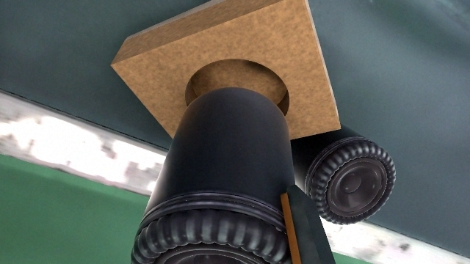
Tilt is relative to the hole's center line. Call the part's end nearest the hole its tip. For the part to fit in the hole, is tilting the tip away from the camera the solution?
No
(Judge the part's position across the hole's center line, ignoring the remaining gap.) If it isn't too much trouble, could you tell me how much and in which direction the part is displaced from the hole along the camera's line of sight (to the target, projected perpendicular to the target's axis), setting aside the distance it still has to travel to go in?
4.5 mm away from the camera
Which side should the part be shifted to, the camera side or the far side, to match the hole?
The camera side, 4.5 mm.
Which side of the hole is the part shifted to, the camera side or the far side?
The far side, 4.5 mm.
